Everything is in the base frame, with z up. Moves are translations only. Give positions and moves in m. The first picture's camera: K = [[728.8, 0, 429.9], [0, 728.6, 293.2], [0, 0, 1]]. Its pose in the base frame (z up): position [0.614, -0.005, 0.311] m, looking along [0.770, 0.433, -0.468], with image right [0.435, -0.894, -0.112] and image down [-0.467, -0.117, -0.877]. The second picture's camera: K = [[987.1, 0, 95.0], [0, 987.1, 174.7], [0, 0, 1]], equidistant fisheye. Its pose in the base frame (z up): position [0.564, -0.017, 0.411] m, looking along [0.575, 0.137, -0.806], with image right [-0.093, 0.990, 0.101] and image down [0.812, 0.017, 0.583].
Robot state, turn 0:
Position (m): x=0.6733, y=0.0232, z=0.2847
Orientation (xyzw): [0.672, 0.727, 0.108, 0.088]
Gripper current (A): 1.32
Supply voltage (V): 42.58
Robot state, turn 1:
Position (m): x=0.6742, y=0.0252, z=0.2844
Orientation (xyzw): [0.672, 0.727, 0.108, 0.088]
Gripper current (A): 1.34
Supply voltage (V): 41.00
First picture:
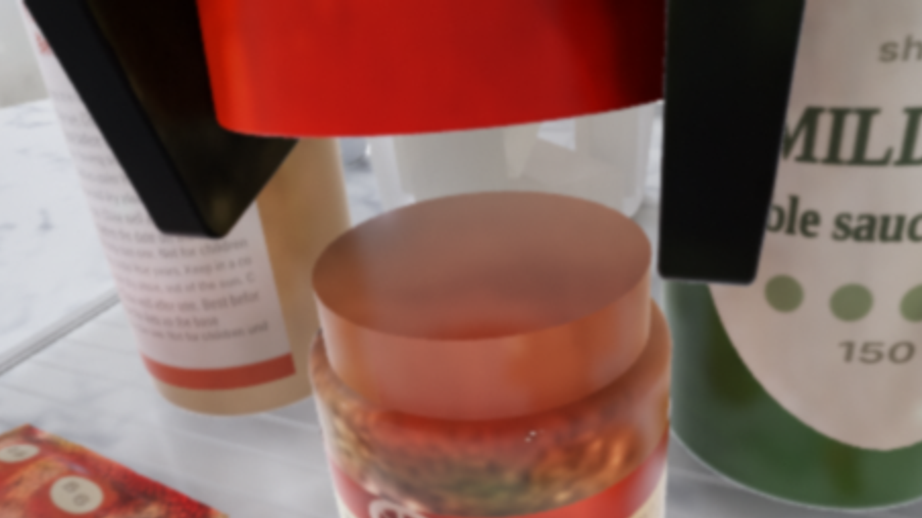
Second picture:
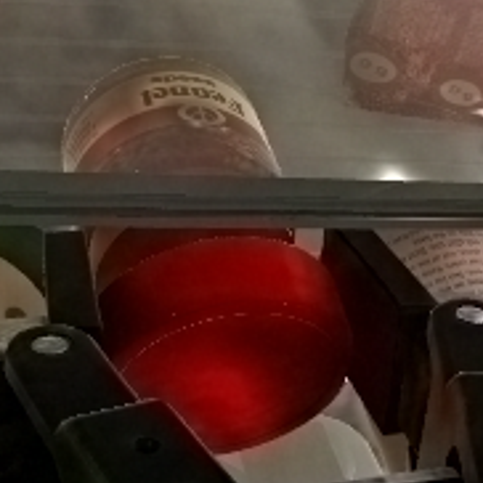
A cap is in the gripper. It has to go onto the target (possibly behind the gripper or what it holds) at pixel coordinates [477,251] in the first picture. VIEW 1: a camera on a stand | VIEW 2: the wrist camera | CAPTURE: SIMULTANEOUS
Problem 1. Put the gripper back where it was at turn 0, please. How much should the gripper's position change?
x=-0.0009, y=-0.0020, z=0.0003
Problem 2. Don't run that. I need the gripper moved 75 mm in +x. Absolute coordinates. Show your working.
Now at x=0.6742, y=0.0252, z=0.2844
Move by x=0.0750, y=0.0000, z=0.0000
x: 0.6742 + 0.0750 = 0.7492
y: 0.0252 + 0.0000 = 0.0252
z: 0.2844 + 0.0000 = 0.2844
Answer: x=0.7492, y=0.0252, z=0.2844
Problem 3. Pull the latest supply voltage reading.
41.00 V
